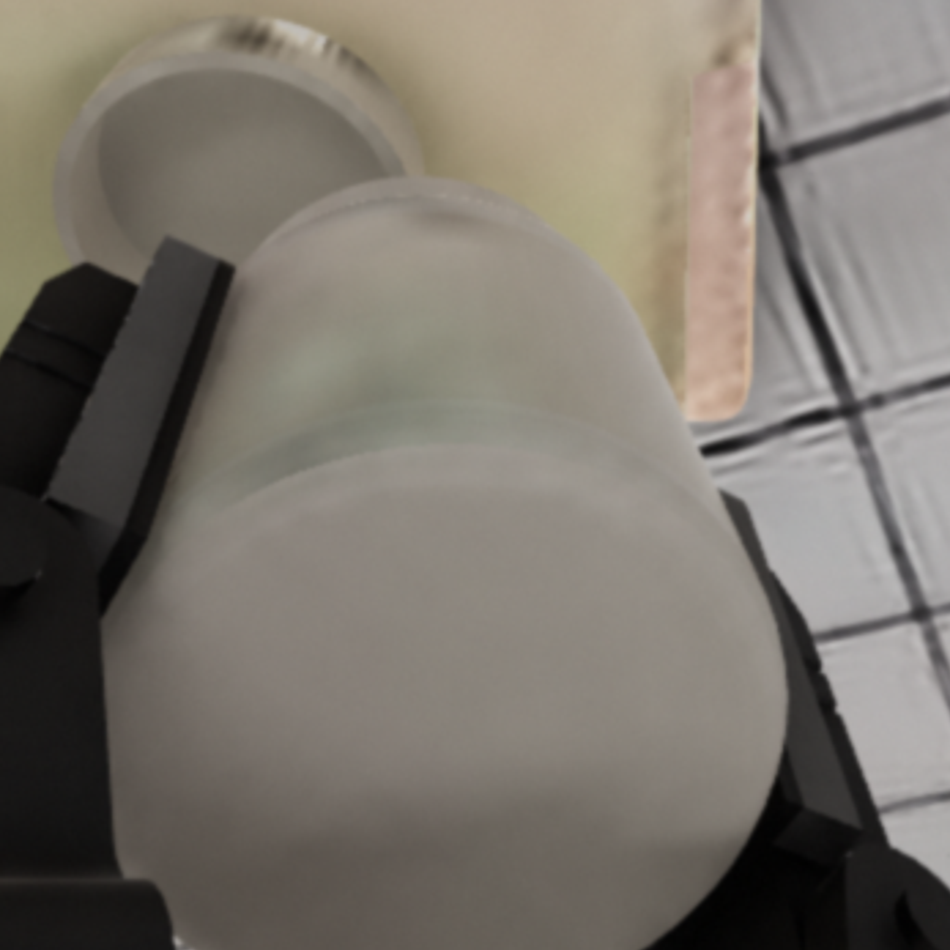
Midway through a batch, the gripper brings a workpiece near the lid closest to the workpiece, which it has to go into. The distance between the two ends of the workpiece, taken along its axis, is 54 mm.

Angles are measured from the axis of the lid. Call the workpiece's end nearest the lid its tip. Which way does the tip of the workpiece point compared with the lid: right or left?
Left
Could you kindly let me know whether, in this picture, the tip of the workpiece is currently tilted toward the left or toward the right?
The tip is tilted toward the left.
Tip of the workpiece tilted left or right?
Left
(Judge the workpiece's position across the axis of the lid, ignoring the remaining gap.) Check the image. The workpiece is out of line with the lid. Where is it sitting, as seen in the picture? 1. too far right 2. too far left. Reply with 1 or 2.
1
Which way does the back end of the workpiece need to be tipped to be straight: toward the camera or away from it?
The back end needs to be tipped away from the camera.
